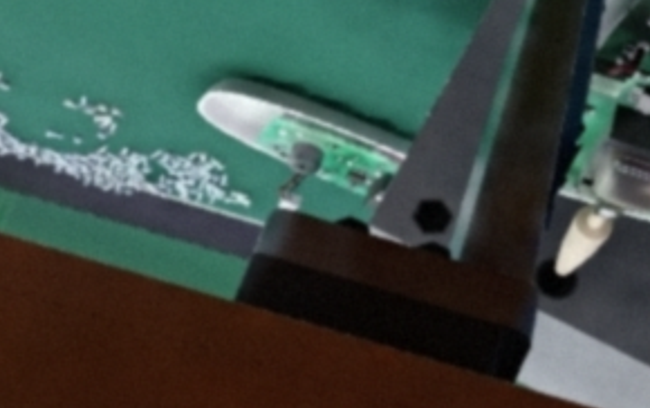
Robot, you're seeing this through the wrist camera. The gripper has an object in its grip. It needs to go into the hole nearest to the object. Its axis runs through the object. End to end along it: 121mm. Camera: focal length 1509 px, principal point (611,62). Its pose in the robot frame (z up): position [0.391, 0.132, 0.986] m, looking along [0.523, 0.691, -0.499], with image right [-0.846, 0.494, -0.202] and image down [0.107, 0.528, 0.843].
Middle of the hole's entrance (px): (555,278)
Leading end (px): (562,268)
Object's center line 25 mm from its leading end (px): (594,221)
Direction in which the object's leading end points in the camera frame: [-0.25, 0.45, 0.86]
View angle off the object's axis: 23 degrees
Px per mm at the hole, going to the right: 5.1
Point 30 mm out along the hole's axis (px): (592,223)
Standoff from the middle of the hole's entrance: 10.3 mm
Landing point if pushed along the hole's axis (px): (550,286)
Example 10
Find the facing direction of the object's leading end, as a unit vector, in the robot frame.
[0.71, 0.70, 0.00]
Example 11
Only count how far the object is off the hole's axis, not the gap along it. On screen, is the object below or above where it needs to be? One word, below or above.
below
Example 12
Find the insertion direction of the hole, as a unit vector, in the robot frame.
[0.71, 0.71, 0.00]
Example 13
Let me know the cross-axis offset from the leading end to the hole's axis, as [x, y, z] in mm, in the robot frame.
[-0.5, 0.5, -1.8]
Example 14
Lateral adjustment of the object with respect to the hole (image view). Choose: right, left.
Right
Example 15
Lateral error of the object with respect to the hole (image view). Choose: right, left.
Left
